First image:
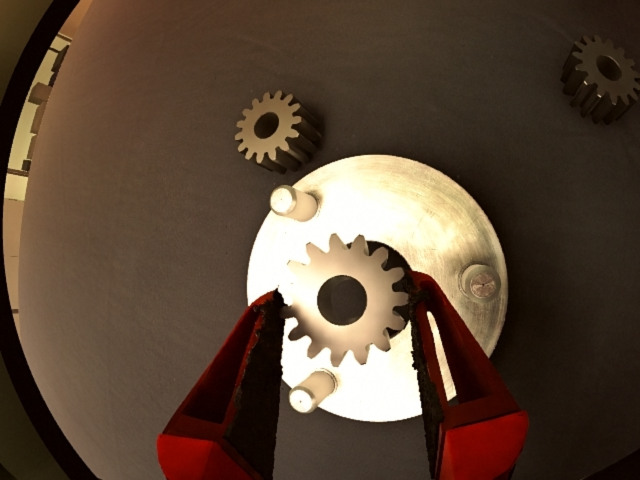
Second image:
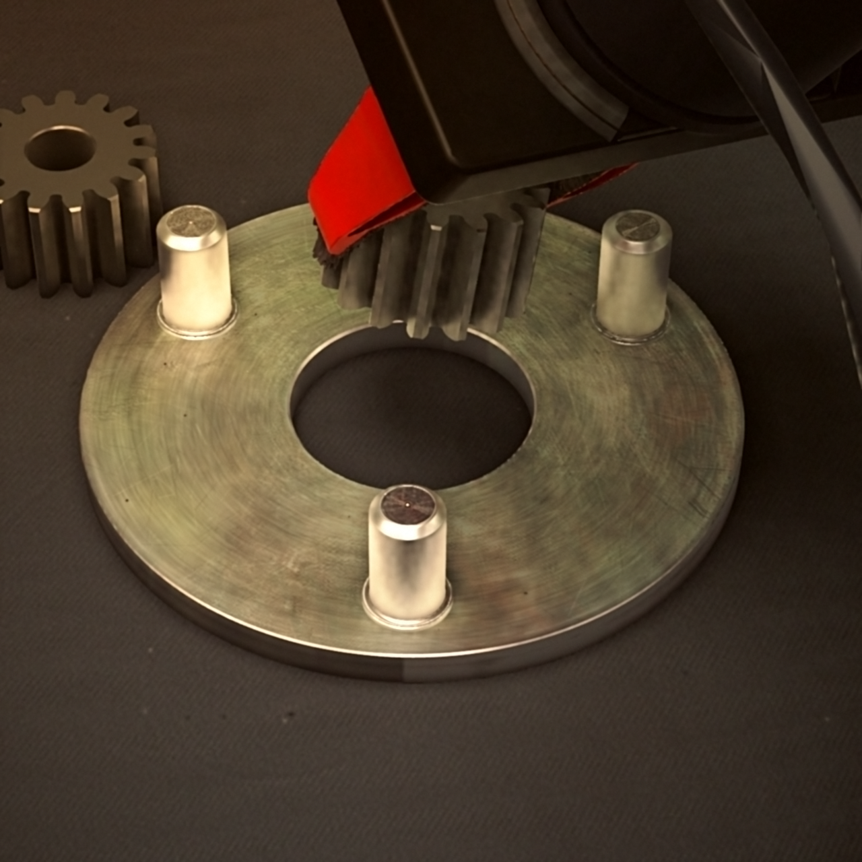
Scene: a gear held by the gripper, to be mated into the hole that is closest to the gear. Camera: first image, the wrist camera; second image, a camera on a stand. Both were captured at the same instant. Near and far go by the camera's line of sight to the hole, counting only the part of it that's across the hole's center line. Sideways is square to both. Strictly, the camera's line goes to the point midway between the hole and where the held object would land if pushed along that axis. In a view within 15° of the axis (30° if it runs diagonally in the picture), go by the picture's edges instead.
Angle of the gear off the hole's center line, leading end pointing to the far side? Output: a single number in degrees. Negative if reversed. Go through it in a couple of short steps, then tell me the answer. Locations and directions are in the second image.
If it were straight, the gear would be seen about 49° from end-on
It's seen about 59° from end-on
Its tail end leans 59 - 49 = 10° to the far side, so its leading end points to the near side
Answer: -10

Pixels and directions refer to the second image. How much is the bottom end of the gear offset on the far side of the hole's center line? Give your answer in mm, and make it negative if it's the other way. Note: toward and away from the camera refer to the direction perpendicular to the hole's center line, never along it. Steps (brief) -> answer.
The second image: leading end at (423, 283), hole at (412, 402)
The first image: leading end at (350, 298), hole at (364, 293)
Let g be the gap along the axis, d the offset away from the second image's camera, and s the offset to the right in the second image
s ≈ 2.1 mm
In the second image it looks 23.7 mm out along the axis: 0.72 g + 0.7 d = 23.7
In the first image it looks 5.8 mm out along the axis: 0.27 g - 0.68 d - 0.68 s = 5.8
Solving: g = 31.2 mm, d = 1.8 mm
Answer: 1.8

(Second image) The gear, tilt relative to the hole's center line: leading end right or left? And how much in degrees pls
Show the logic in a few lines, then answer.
Leading end at (423, 283)
10 mm back along its center line: (430, 240)
If it were straight, that would be at (423, 244)
The difference has a component of 7.3 px right
At about 5.09 px/mm, that's 7.3 / 5.09 = 1.4 mm
Its tail end leans asin(1.4 / 10) = 8° that way, so its leading end points left
Answer: left, 8 deg
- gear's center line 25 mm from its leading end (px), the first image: (341, 300)
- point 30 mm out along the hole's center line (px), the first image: (344, 300)
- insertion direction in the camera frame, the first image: [0.39, 0.06, 0.92]
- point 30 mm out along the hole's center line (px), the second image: (412, 293)
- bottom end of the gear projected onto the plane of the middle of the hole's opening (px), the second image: (422, 395)
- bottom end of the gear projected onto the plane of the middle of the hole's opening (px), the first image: (369, 291)

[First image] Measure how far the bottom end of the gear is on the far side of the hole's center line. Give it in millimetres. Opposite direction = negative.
-2.8

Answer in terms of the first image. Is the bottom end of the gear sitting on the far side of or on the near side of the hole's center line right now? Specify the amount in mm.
near side, 2.8 mm
